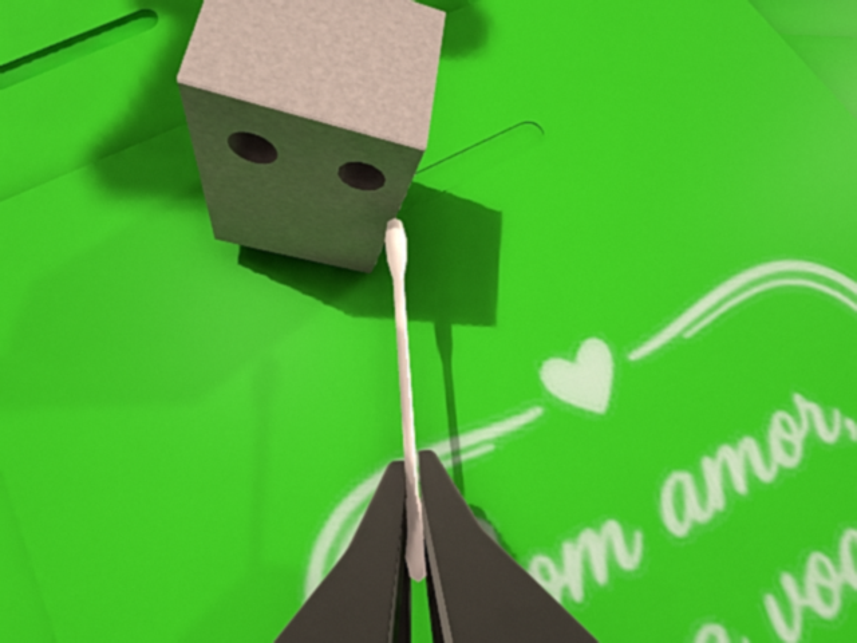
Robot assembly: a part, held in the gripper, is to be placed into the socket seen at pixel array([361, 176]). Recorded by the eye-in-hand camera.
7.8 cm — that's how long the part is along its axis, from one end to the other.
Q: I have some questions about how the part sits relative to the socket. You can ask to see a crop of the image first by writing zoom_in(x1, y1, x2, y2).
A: zoom_in(260, 100, 500, 340)
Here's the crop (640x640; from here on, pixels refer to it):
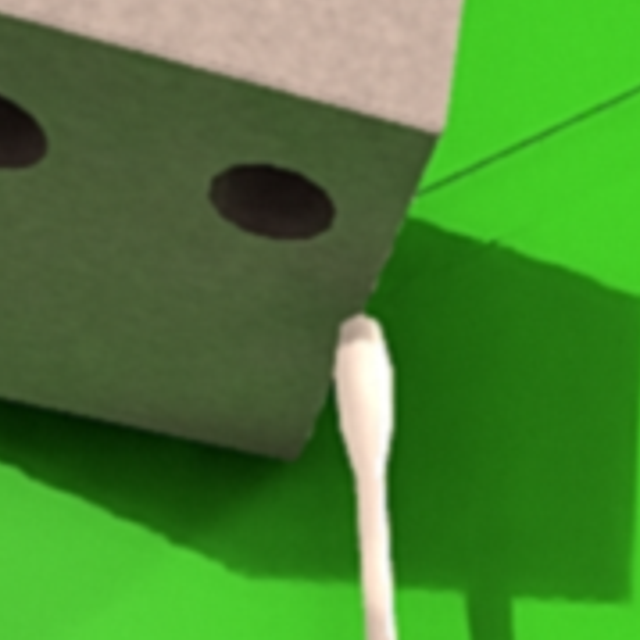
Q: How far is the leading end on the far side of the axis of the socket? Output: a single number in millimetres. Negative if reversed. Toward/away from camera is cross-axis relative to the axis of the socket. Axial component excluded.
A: +12
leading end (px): [359, 315]
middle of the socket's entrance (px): [272, 203]
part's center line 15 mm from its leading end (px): [369, 469]
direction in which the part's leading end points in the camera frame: [-0.08, -0.94, 0.32]
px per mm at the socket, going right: 12.6
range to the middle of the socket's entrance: 11.9 cm
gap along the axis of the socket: 2 mm
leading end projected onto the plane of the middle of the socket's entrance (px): [361, 300]
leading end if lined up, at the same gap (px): [269, 219]
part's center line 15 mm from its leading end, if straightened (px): [335, 467]
